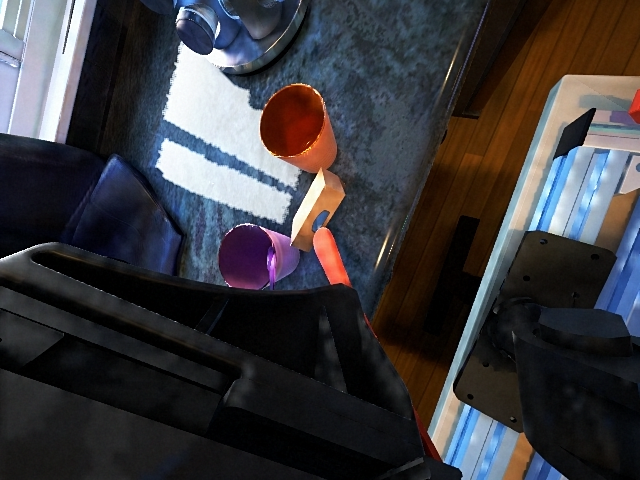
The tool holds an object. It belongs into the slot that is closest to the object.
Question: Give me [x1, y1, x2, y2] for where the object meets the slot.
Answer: [270, 180, 390, 300]
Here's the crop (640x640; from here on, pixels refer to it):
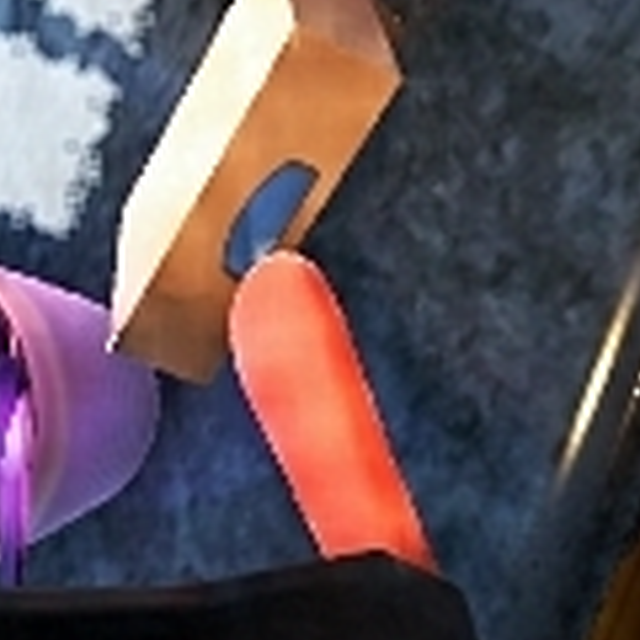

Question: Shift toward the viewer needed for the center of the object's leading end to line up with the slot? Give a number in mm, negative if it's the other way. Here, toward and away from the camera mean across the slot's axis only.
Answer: 1

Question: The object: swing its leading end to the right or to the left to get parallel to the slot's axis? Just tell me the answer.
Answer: Right

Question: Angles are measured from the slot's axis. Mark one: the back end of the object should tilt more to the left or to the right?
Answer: left
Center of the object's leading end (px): [258, 283]
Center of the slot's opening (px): [263, 221]
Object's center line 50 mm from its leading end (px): [348, 482]
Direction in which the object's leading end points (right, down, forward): [-0.24, -0.56, 0.79]
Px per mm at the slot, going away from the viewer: 4.8
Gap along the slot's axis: 20 mm
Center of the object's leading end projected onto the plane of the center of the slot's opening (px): [253, 225]
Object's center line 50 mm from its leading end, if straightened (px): [277, 482]
